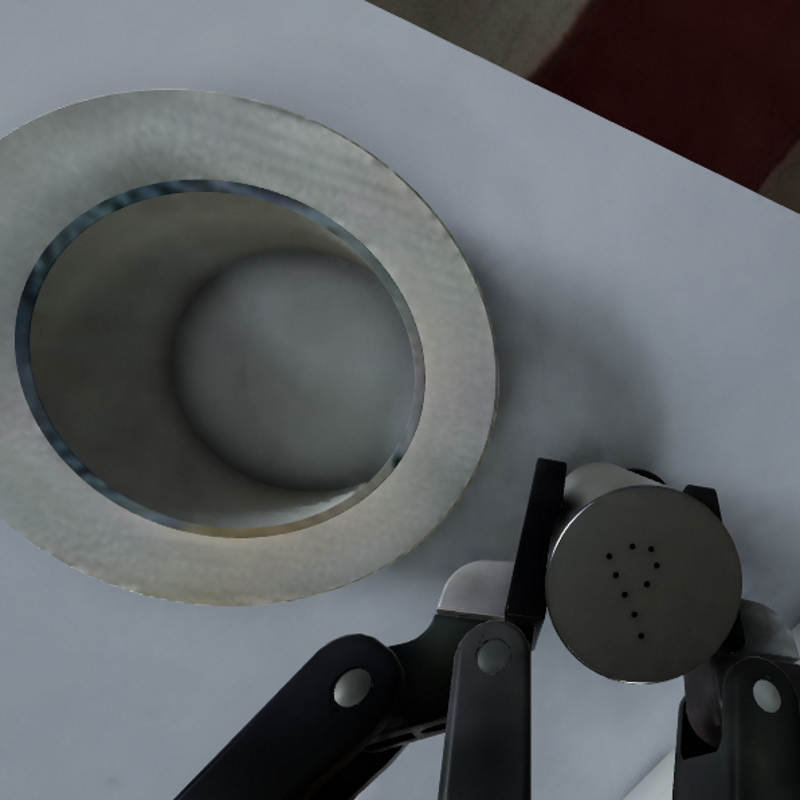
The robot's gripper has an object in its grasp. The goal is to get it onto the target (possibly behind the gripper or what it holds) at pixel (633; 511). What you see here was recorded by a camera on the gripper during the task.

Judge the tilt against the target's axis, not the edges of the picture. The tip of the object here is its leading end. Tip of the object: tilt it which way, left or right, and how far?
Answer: 8° to the left

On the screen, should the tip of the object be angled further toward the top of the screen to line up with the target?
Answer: Yes

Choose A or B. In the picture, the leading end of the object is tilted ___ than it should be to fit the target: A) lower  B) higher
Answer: A

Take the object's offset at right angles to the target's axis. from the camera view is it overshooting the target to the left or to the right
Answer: to the left

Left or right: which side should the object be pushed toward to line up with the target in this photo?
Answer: right

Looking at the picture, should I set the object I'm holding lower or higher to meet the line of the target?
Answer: lower
